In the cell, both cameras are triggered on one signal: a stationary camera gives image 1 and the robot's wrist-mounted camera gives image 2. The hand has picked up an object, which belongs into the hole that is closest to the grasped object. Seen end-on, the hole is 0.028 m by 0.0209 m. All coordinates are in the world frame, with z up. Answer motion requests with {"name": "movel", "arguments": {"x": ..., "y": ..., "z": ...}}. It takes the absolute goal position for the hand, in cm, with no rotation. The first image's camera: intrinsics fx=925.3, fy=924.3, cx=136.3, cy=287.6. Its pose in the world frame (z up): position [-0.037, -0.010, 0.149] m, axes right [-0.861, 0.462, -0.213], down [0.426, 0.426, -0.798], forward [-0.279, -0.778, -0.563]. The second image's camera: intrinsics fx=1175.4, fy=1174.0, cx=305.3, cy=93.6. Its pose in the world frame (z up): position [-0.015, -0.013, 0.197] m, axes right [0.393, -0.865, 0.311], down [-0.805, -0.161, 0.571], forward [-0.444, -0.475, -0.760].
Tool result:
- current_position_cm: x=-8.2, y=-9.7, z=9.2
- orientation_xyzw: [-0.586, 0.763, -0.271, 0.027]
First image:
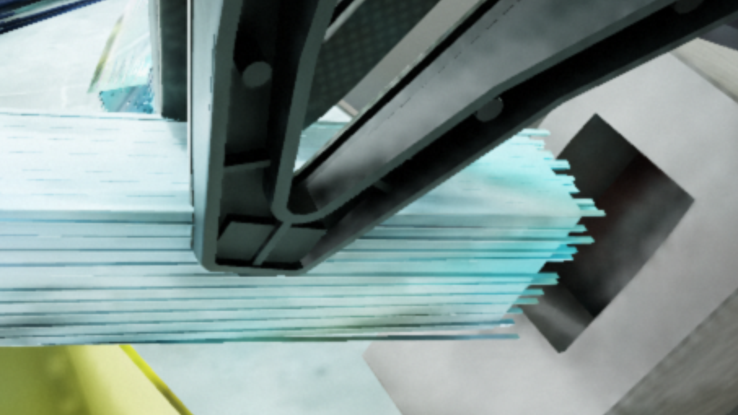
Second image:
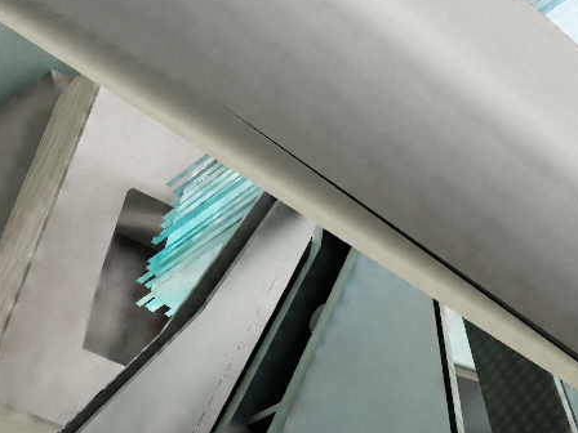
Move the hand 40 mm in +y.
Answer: {"name": "movel", "arguments": {"x": -8.2, "y": -5.7, "z": 9.2}}
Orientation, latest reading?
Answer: [-0.586, 0.763, -0.271, 0.027]
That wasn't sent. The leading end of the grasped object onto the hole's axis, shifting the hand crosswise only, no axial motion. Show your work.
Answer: Now at x=-8.2, y=-9.7, z=9.2
Move by x=-0.1, y=0.3, z=0.2
x: -8.2 - 0.1 = -8.3
y: -9.7 + 0.3 = -9.4
z: 9.2 + 0.2 = 9.4
Answer: {"name": "movel", "arguments": {"x": -8.3, "y": -9.4, "z": 9.4}}
